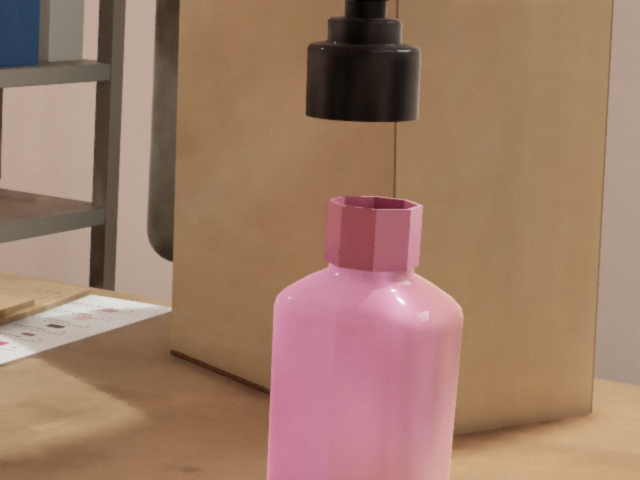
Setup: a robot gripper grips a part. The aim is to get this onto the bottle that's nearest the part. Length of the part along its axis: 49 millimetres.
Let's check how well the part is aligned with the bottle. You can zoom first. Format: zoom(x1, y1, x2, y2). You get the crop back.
zoom(170, 0, 520, 350)
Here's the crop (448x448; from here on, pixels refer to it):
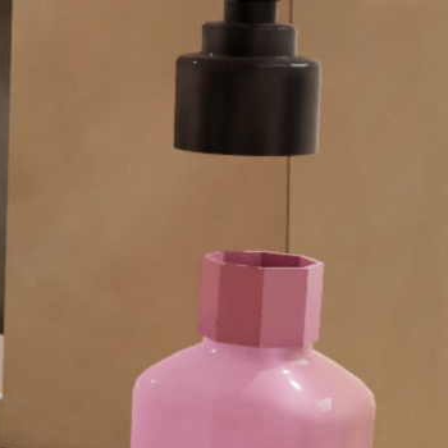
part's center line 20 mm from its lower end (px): (248, 66)
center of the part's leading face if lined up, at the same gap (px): (269, 151)
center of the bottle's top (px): (262, 259)
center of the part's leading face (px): (245, 148)
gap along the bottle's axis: 2.66 cm
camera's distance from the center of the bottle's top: 56.4 cm
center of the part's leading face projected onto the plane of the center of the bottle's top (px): (238, 256)
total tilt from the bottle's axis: 2 degrees
